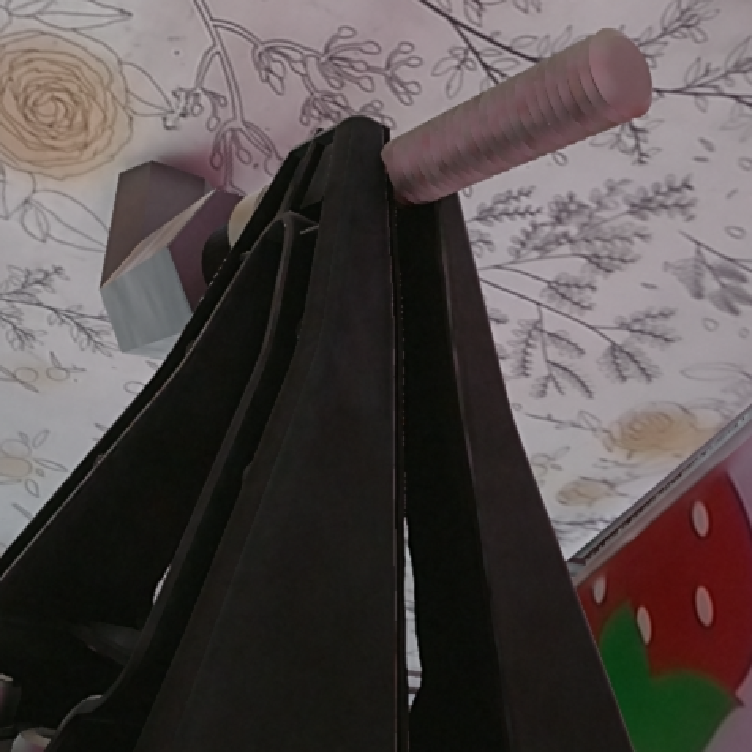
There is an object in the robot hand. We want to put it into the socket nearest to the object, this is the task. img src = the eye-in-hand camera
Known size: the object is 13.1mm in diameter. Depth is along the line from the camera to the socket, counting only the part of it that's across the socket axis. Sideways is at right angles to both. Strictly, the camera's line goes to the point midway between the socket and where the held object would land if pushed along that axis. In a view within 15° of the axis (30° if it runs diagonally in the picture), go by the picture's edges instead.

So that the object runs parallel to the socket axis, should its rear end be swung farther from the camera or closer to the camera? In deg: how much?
5.6° closer
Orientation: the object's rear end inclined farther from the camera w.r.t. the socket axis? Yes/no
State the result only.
yes
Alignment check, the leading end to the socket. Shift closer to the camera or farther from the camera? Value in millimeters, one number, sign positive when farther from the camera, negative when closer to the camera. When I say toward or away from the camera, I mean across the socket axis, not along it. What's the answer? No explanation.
4.5
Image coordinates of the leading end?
[267, 237]
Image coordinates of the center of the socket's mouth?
[245, 264]
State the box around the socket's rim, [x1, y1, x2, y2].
[201, 220, 286, 310]
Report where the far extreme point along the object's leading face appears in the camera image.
[300, 221]
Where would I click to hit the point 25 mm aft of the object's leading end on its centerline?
[368, 190]
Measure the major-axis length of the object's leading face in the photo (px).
91
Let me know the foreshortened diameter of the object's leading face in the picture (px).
76
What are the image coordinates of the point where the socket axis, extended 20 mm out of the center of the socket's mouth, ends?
[297, 240]
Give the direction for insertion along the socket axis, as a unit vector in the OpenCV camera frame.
[-0.46, 0.22, 0.86]
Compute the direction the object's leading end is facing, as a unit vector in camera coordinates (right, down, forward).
[-0.54, 0.24, 0.81]
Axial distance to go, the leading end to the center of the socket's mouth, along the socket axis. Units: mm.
20.4 mm
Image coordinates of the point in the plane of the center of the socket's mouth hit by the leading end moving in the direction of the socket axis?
[216, 262]
